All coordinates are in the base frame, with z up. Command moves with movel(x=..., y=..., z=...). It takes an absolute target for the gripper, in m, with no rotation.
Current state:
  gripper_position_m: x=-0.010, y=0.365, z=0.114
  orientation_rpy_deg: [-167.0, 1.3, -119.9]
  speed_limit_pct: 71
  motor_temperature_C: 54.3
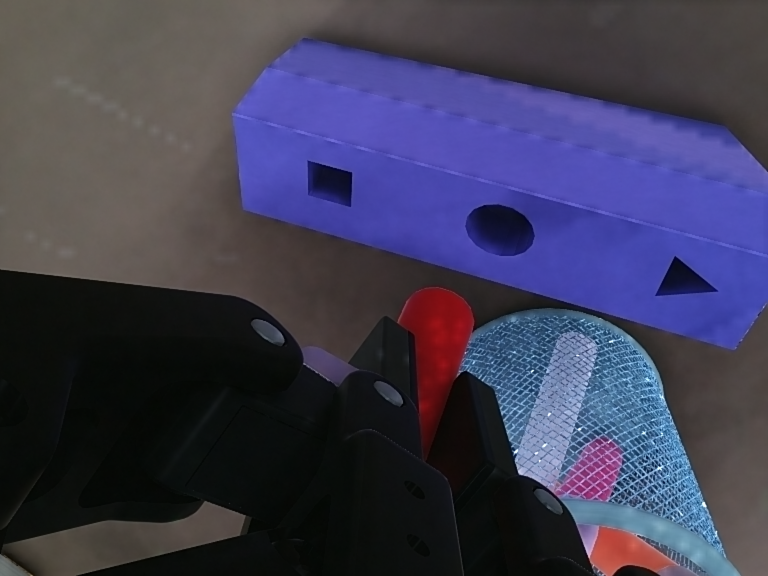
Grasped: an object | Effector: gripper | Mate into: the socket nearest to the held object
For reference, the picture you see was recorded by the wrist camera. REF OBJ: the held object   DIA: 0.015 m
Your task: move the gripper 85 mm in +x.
movel(x=0.075, y=0.365, z=0.114)
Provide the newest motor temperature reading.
54.3 C
